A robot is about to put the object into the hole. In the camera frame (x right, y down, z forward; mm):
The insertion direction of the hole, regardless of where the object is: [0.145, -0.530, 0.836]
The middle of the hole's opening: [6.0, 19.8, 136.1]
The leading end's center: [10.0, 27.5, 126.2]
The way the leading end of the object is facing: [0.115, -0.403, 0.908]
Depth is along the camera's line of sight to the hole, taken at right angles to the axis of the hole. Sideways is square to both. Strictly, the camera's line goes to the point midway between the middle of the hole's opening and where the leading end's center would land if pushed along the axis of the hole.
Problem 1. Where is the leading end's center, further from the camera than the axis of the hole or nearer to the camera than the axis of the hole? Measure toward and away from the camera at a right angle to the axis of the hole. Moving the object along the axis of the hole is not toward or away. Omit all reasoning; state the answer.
further
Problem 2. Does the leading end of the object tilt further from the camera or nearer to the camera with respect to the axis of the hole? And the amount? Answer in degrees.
further, 9°
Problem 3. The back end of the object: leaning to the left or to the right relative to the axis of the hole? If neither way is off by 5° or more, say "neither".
neither
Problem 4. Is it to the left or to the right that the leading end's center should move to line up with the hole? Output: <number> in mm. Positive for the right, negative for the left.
-6
